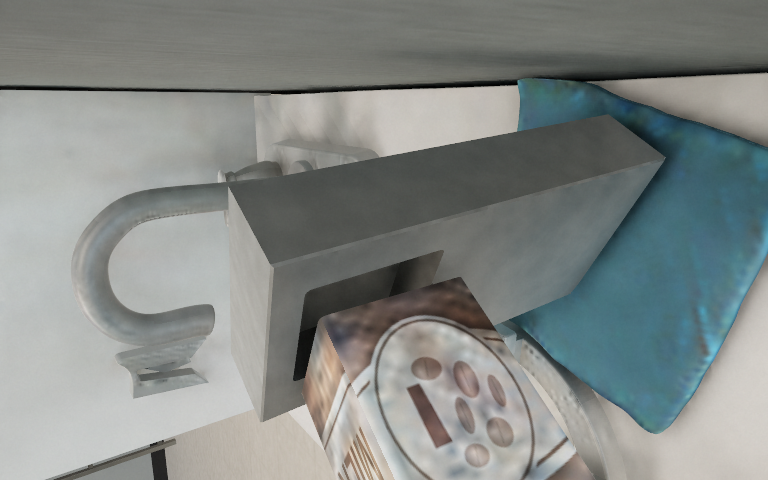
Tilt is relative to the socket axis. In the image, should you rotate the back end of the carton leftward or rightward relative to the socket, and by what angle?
Rightward, 4°

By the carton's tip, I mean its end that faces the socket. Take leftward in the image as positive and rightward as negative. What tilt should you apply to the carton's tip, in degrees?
4°

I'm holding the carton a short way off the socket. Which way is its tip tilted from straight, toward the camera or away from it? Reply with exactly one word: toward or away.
toward
